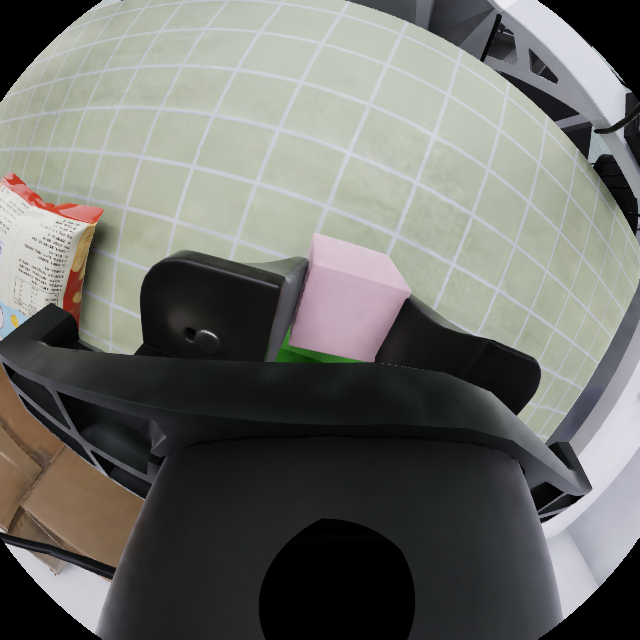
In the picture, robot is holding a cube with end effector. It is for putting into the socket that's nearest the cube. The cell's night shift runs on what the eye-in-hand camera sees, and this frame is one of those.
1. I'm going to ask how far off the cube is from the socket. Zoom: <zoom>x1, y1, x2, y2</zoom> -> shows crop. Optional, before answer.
<zoom>170, 240, 420, 490</zoom>
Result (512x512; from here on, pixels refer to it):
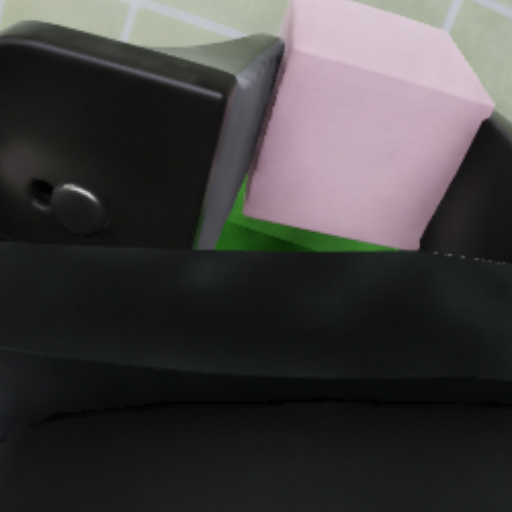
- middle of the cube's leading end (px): (328, 182)
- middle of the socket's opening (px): (273, 272)
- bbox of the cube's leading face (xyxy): [241, 122, 417, 254]
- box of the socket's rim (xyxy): [181, 213, 354, 343]
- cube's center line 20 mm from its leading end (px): (359, 102)
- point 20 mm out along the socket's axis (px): (304, 196)
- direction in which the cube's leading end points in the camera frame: [-0.28, 0.79, 0.54]
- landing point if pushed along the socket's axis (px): (289, 273)
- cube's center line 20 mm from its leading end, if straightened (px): (364, 96)
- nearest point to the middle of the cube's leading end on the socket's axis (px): (311, 180)
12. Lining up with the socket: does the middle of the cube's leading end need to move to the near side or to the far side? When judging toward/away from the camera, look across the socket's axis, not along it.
near side
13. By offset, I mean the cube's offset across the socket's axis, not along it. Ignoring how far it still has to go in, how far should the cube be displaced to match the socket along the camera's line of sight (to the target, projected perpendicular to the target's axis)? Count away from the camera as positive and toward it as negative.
-2.7 mm
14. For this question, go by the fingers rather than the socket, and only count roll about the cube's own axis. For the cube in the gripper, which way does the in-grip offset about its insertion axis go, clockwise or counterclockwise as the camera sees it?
counterclockwise
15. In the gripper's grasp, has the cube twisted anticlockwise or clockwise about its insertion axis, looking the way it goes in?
Anticlockwise
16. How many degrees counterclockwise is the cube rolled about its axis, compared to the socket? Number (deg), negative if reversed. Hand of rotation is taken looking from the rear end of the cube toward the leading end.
5
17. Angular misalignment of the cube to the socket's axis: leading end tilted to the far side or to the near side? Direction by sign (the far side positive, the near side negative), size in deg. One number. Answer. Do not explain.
15
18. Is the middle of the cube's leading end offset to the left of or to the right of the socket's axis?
right
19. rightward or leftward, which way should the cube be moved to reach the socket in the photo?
leftward
